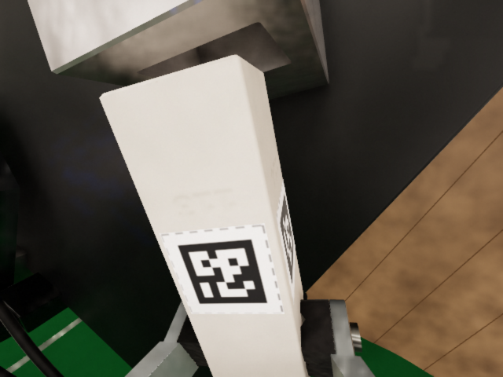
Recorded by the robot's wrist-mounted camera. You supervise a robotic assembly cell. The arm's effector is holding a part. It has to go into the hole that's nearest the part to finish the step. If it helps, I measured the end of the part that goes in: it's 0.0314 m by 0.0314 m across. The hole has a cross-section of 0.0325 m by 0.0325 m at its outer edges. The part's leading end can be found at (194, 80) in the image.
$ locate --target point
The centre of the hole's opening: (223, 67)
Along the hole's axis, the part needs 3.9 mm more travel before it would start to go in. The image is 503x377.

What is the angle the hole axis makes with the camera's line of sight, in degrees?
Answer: 73°

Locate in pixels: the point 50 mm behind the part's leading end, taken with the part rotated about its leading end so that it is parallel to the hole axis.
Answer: (234, 259)

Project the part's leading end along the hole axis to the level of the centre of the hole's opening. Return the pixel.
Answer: (190, 64)

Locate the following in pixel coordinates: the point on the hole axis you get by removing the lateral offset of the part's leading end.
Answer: (226, 81)

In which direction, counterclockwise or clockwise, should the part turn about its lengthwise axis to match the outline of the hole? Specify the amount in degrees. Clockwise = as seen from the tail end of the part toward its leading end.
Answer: counterclockwise, 9°

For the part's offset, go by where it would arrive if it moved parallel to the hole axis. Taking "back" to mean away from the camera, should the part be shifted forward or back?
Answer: back

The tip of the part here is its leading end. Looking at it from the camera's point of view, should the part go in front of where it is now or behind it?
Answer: behind

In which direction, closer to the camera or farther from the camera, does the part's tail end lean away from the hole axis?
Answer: farther

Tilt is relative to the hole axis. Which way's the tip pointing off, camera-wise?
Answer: Toward the camera.

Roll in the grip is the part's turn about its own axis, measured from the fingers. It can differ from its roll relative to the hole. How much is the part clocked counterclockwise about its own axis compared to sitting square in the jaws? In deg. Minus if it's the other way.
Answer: -1

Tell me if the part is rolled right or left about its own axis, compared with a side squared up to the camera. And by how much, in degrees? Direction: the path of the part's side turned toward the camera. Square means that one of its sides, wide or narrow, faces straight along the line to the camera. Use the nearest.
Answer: left, 22°

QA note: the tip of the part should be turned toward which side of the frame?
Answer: Right
